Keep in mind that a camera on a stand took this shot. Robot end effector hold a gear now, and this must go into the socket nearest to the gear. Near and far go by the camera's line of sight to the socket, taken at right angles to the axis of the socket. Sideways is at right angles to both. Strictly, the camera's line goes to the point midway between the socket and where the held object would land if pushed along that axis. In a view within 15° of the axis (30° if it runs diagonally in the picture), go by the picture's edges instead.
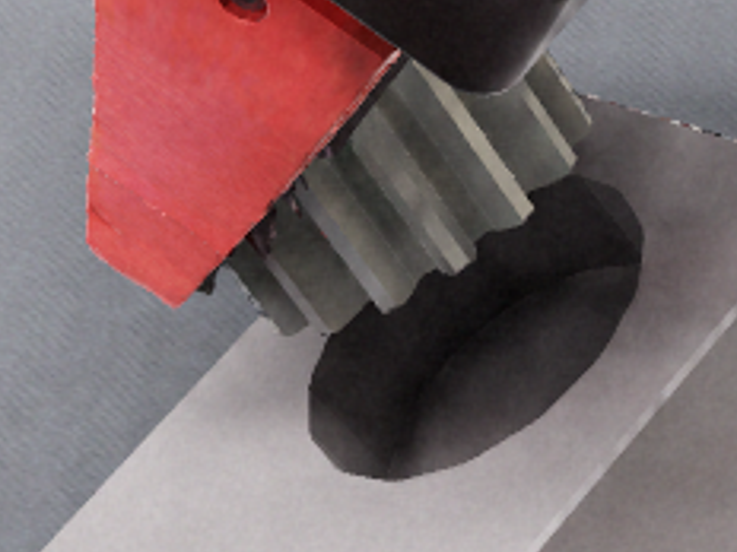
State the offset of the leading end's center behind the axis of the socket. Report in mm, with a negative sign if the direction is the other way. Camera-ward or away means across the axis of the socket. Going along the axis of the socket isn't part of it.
11.0
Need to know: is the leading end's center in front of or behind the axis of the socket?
Behind
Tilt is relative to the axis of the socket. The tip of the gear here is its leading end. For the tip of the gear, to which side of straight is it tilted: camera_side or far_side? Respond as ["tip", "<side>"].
["tip", "camera_side"]
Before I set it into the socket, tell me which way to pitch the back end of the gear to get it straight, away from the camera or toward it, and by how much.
Toward the camera by 12.6°
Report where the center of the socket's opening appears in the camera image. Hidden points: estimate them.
(472, 321)
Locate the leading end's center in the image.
(429, 215)
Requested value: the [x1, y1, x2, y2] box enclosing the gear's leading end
[266, 101, 591, 339]
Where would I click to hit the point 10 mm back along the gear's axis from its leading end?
(377, 143)
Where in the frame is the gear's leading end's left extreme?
(269, 328)
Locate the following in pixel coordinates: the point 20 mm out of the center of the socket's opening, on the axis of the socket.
(365, 199)
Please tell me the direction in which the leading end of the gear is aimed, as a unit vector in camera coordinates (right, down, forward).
[0.47, 0.75, 0.46]
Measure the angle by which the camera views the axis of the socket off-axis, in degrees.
56.8 deg
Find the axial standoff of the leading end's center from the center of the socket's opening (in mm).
7.1 mm
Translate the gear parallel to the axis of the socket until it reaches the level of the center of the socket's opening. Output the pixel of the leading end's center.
(465, 257)
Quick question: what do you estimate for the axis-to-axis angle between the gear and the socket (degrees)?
13.5 deg
